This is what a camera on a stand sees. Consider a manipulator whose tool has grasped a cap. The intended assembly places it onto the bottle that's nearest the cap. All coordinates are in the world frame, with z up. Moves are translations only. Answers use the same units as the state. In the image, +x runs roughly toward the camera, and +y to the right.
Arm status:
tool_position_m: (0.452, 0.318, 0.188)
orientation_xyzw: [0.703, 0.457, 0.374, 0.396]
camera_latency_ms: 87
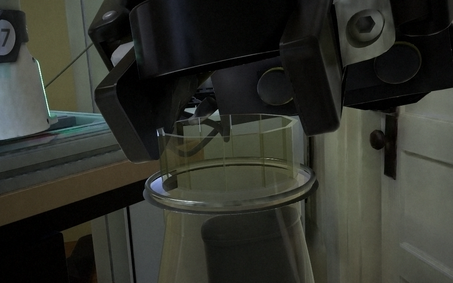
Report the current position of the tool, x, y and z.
(0.452, 0.318, 0.188)
